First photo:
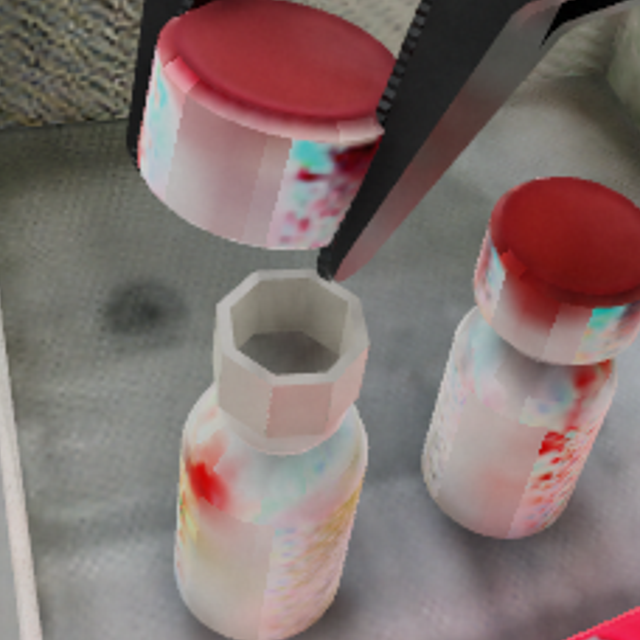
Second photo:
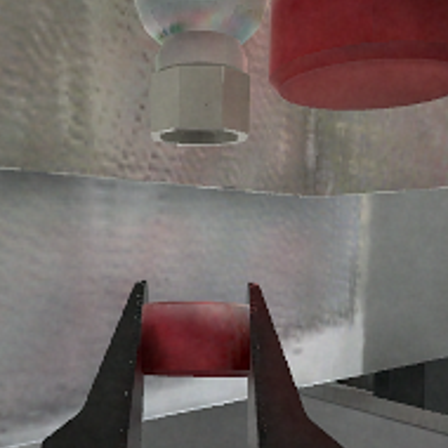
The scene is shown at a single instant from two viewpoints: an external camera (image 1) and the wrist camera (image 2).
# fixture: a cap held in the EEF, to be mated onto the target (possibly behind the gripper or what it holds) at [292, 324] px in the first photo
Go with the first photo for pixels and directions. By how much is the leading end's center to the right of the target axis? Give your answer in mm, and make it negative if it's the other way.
-5.2
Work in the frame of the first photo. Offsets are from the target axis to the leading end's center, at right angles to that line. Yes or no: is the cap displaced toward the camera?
Yes
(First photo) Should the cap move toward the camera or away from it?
away
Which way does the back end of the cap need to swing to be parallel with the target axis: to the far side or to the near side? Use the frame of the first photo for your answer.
near side
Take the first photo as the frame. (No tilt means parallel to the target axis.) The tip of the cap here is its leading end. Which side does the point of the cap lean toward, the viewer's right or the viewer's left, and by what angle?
The viewer's left, 6°
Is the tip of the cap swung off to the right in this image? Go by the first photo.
No.
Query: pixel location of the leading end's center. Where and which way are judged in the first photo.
(260, 174)
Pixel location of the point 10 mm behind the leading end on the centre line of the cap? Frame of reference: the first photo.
(283, 84)
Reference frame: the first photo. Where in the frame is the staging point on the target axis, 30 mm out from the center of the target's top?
(321, 128)
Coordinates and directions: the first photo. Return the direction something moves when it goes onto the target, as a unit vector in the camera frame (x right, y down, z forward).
[-0.14, 0.73, 0.67]
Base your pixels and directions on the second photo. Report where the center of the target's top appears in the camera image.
(198, 137)
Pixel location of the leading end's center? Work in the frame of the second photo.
(196, 306)
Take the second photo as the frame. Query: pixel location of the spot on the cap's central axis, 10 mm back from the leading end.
(196, 359)
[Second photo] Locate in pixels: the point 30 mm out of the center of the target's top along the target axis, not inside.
(196, 308)
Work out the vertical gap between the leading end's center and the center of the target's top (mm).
30.8 mm
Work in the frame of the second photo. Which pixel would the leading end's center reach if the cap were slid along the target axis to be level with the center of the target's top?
(198, 147)
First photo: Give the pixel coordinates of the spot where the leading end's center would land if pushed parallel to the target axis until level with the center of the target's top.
(238, 378)
